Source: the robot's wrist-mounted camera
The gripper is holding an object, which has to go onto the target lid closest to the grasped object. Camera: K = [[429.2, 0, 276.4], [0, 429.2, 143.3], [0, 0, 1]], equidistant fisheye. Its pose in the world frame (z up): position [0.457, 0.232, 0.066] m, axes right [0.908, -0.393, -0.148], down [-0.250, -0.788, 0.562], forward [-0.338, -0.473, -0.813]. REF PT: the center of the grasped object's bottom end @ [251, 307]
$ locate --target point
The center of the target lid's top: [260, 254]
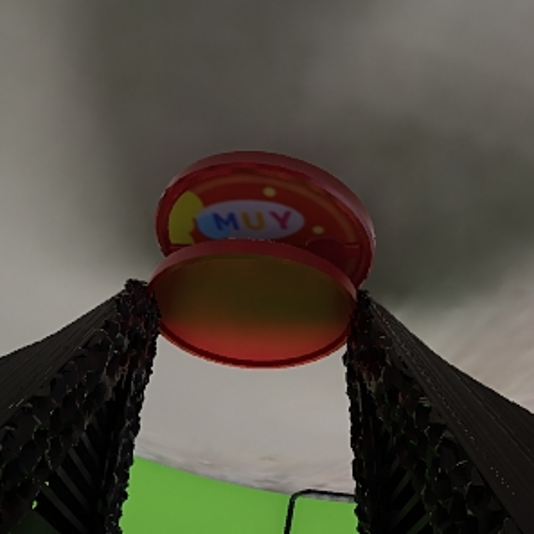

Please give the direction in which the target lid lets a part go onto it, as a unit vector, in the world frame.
[0.00, 0.00, -1.00]
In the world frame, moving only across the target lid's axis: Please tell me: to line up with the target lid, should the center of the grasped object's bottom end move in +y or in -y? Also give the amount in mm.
+y, 12 mm
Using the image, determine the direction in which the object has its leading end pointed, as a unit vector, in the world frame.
[-0.10, 0.04, -0.99]
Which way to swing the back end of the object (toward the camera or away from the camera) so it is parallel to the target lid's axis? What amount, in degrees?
away, 1.5 degrees
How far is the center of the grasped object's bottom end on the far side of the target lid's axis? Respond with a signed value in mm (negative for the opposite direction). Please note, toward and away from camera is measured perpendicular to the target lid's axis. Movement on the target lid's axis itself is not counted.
14
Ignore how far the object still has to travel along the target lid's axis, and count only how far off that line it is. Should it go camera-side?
Yes.
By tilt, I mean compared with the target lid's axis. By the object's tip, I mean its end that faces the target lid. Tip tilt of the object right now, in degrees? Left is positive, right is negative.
+6.2°
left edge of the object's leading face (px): [147, 289]
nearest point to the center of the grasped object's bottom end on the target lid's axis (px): [256, 273]
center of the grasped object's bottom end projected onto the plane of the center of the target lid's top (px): [255, 290]
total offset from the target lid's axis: 14 mm
